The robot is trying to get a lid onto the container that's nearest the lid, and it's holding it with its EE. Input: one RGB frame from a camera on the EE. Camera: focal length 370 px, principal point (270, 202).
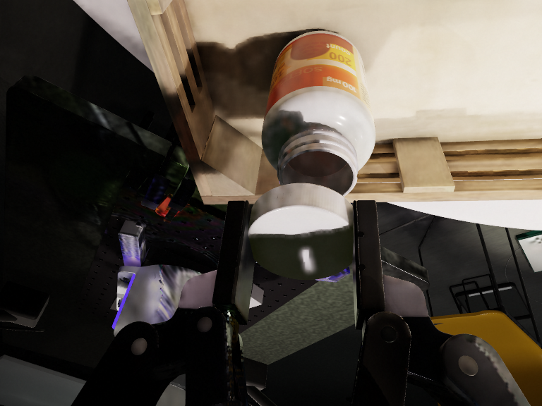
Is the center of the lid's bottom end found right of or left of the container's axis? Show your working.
Leading end at (303, 223), container at (317, 179)
Gap along the axis ≈ 34.3 mm
Pushed straight on, it lands at (305, 162)
Its miss has a component of 12.4 px left
Scale that way ≈ 2.28 px/mm
Offset = 12.4 / 2.28 = 5.4 mm
Answer: left

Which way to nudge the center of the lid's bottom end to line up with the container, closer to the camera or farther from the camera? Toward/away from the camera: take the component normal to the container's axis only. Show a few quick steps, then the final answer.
Leading end at (303, 223), container at (317, 179)
Gap along the axis ≈ 34.3 mm
Pushed straight on, it lands at (305, 162)
Its miss has a component of 16.0 px closer to the camera
Scale that way ≈ 1.68 px/mm
Offset = 16.0 / 1.68 = 9.5 mm
Answer: farther

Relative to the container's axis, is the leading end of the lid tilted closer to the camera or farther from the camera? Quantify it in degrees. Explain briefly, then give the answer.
If it were straight, the lid would be seen about 51° from end-on
It's seen about 46° from end-on
Its rear end leans 51 - 46 = 5° closer to the camera, so its leading end points farther from the camera
Answer: 5° farther
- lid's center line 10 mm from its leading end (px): (301, 244)
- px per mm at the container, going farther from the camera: 1.6
